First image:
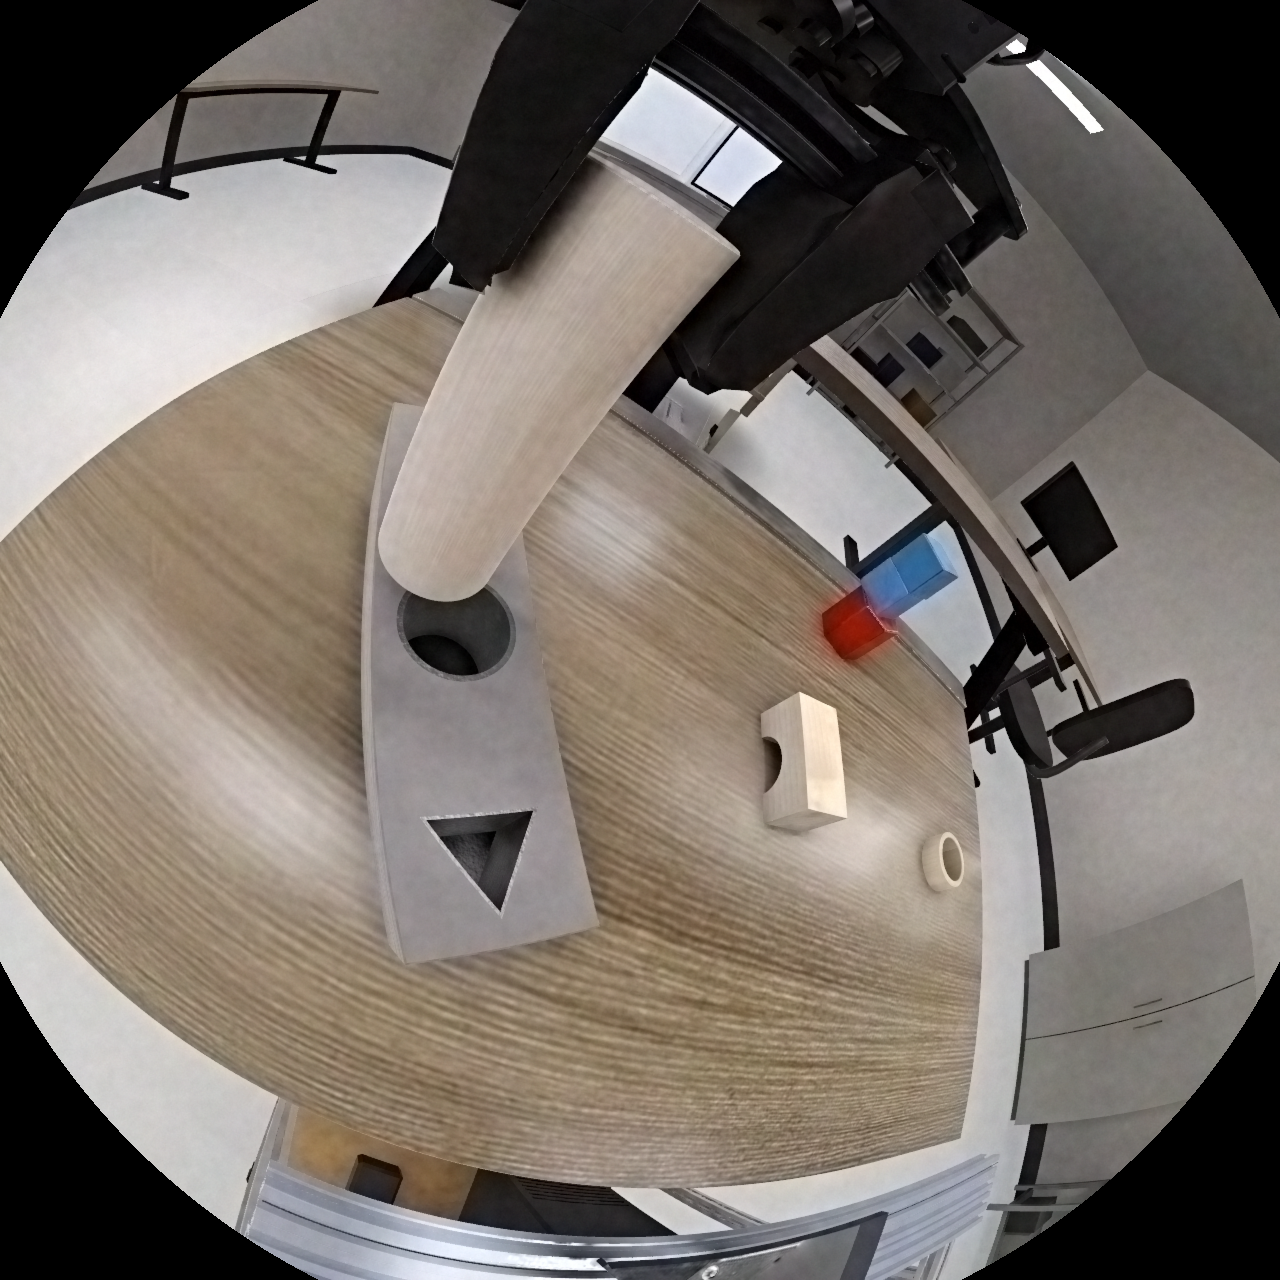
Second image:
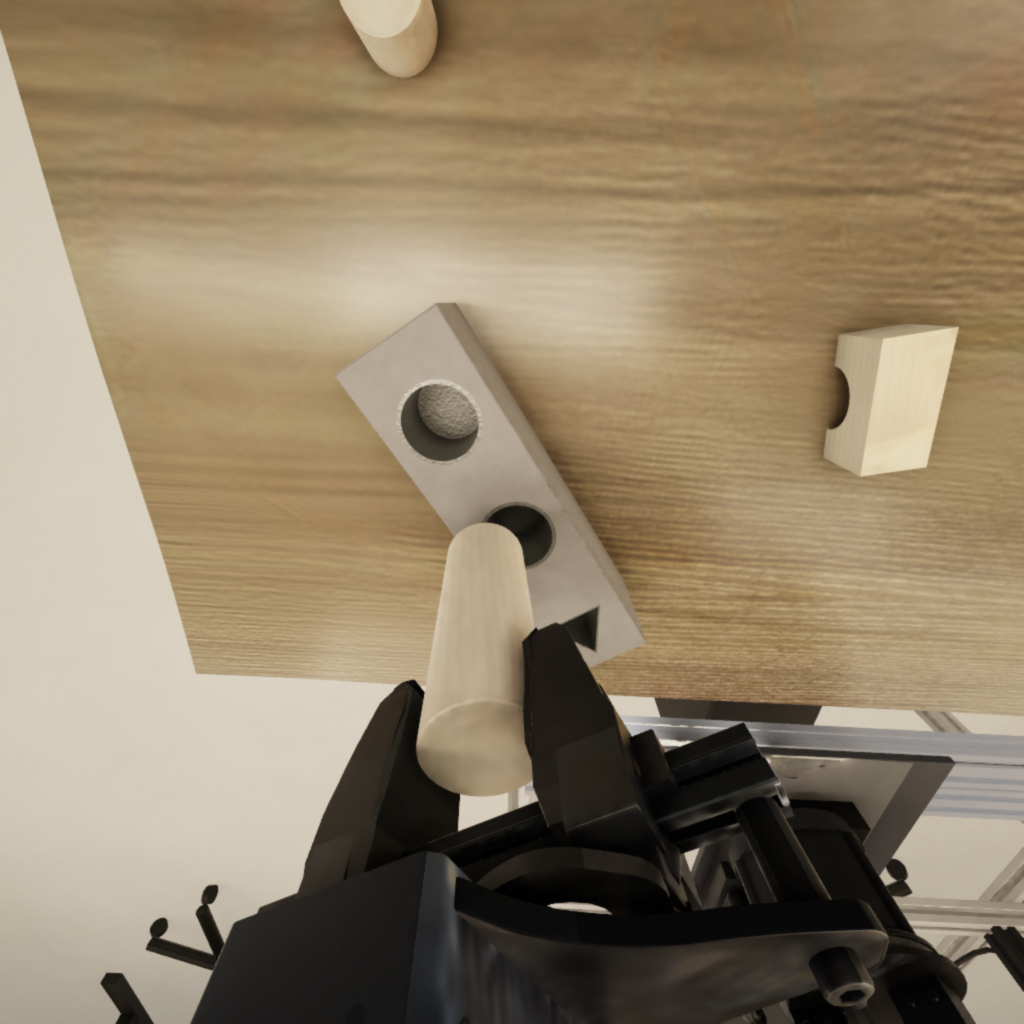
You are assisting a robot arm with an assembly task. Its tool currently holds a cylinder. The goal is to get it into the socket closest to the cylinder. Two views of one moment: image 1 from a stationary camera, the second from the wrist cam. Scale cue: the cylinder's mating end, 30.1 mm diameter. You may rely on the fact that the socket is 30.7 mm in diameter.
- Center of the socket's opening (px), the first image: (457, 623)
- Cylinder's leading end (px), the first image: (436, 550)
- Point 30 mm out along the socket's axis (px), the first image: (489, 555)
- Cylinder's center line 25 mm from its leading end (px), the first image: (472, 478)
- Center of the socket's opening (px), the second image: (517, 537)
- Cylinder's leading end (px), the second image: (485, 555)
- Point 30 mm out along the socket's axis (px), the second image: (517, 574)
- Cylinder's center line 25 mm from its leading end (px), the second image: (485, 590)
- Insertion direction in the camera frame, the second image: [0.02, -0.42, 0.91]
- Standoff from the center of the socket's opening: 19.6 mm
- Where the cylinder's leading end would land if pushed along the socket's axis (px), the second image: (488, 533)
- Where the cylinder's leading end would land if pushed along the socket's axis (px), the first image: (421, 595)
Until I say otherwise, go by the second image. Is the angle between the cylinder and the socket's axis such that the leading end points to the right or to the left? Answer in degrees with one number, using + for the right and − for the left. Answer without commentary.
-4
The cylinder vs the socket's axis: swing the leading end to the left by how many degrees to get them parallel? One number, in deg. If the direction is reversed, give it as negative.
-4
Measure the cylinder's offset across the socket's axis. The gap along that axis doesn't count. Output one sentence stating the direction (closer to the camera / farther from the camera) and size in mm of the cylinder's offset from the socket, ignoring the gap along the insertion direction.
The cylinder is 1.0 mm closer to the camera.
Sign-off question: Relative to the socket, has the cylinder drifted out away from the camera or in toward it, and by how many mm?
In toward the camera, 1.0 mm
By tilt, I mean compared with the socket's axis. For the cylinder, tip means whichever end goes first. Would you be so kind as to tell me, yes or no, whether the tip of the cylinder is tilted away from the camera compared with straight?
Yes
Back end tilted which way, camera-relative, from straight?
Toward the camera.
